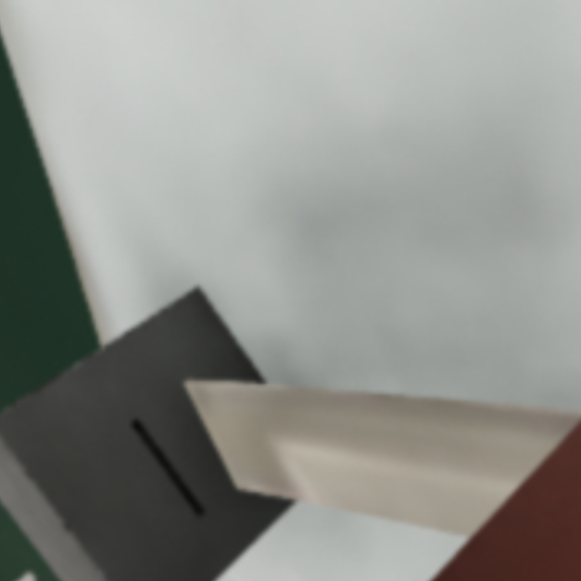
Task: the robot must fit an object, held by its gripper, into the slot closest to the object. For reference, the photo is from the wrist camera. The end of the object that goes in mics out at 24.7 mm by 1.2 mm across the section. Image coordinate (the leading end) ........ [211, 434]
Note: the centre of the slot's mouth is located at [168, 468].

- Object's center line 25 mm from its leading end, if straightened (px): [267, 415]
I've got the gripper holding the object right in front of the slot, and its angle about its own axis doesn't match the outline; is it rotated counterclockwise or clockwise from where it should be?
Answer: It's rotated 4° clockwise from where it should be.
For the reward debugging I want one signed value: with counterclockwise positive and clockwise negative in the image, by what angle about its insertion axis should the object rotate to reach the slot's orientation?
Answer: 4°
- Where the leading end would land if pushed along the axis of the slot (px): [178, 446]
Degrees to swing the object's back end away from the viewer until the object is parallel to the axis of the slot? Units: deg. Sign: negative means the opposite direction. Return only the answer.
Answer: -4
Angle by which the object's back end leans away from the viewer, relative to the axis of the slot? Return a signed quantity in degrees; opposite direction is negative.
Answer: 4
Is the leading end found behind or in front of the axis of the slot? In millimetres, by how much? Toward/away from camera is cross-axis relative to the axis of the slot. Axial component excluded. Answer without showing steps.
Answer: Behind, 3.4 mm
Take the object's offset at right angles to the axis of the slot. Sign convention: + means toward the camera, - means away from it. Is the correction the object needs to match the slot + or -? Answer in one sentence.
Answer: The correction is +.
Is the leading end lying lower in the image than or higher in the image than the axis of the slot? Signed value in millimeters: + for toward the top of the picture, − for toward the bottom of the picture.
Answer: 3.9
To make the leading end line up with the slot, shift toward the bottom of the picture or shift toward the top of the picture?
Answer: Down
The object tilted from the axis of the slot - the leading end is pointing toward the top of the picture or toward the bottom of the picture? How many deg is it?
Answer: Up, 13°
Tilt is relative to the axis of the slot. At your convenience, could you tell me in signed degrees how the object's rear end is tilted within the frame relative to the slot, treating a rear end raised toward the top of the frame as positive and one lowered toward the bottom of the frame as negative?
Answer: -13°
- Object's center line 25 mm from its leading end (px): [282, 443]
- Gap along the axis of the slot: 18.0 mm
